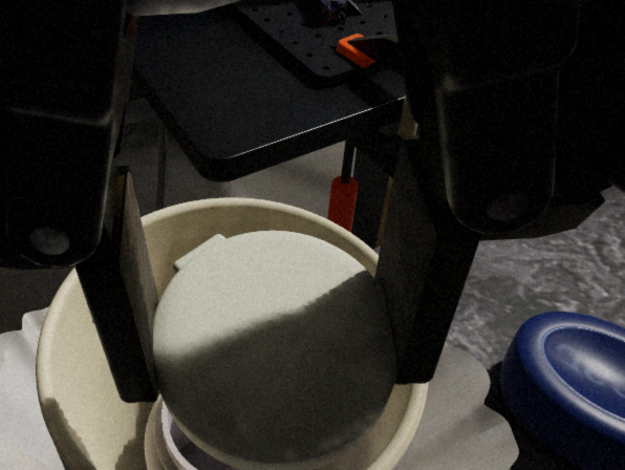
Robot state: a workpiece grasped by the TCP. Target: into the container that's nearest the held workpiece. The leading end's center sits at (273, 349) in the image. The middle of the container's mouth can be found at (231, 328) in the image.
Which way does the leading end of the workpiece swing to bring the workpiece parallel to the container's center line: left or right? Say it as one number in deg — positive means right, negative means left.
-2.1
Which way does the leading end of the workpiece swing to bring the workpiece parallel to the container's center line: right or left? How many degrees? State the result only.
2.1° left
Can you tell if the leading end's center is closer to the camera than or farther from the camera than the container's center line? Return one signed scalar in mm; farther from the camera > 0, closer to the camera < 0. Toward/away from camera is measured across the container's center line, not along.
-16.7
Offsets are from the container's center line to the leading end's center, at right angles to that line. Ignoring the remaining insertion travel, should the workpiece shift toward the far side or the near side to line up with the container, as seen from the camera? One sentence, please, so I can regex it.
It should shift toward the far side.
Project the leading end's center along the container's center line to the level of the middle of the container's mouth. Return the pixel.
(271, 399)
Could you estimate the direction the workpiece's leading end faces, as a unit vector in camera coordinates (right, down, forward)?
[0.07, 0.67, 0.74]
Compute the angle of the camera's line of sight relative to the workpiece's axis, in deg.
25.6
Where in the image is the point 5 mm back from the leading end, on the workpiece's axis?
(272, 336)
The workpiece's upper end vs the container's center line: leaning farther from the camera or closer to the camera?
closer
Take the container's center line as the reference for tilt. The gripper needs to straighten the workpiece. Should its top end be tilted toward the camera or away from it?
away
